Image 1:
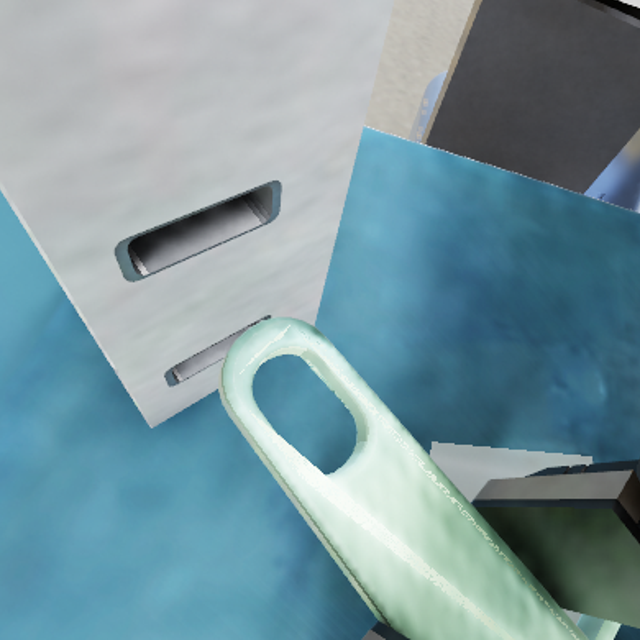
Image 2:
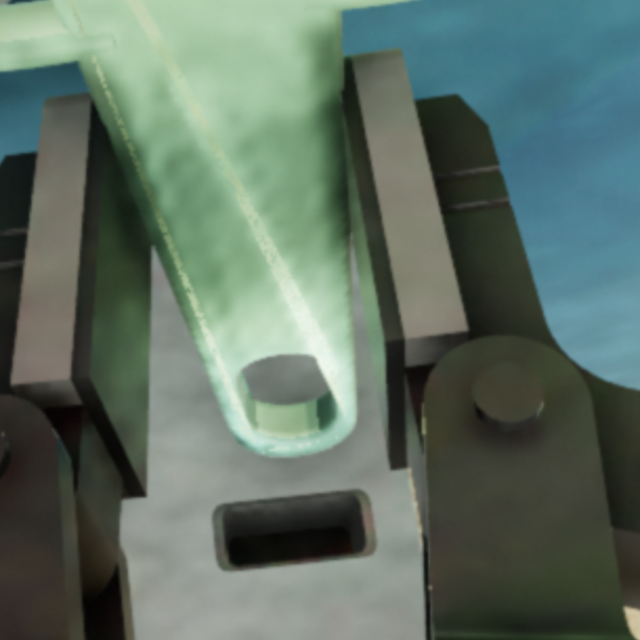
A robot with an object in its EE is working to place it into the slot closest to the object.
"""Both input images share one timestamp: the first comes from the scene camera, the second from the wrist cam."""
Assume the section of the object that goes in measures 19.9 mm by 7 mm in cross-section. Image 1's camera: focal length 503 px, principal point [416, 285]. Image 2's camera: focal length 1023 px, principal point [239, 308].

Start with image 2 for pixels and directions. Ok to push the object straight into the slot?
No. Tilt the object's tail end 6 degrees to the right and 13 degrees toward the bottom of the picture, pivoting on its leading end. Twist it 2 degrees anticlockwise, as seen from its tail end. Move the object 10.8 mm toward the bottom of the picture. Then push it straight in.
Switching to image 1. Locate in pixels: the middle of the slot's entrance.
[207, 229]
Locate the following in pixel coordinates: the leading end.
[248, 331]
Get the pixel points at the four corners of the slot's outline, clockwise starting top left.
[124, 242], [273, 183], [271, 220], [137, 278]
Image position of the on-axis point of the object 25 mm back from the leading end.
[341, 455]
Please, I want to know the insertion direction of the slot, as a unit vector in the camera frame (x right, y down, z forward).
[-0.63, -0.74, 0.24]
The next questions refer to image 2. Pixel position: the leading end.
[295, 439]
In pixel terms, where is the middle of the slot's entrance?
[294, 529]
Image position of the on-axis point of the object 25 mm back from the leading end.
[279, 344]
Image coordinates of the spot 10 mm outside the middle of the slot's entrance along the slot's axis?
[295, 515]
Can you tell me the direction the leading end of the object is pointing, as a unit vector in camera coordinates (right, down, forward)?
[0.13, 0.60, 0.79]
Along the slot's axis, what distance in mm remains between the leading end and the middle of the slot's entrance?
13.3 mm
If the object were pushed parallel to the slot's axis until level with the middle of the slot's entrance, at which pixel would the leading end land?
[293, 463]
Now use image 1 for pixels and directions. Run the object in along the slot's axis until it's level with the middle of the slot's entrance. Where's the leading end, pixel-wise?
[204, 270]
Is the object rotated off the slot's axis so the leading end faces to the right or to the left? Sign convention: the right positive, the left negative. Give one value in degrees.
-1
